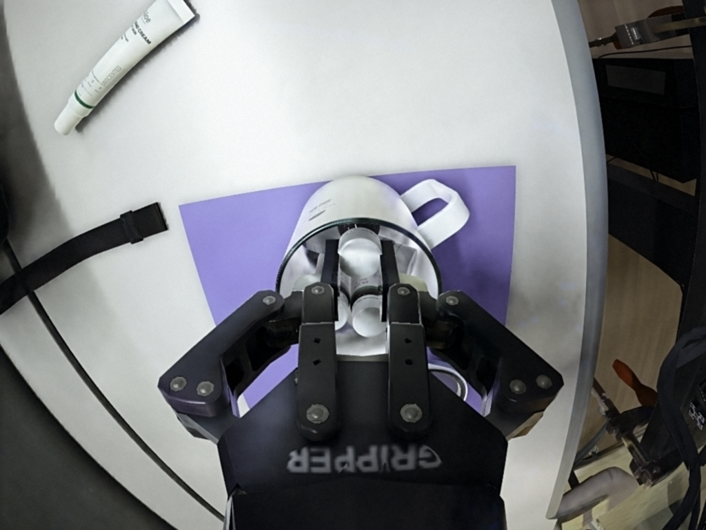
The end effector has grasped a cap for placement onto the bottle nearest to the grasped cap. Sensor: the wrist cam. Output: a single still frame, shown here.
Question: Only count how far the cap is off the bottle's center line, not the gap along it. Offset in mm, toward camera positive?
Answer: -4.5 mm
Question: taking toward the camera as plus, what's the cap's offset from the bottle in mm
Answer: -4.5 mm
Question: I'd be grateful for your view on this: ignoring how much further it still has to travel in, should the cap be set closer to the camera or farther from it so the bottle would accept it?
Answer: closer
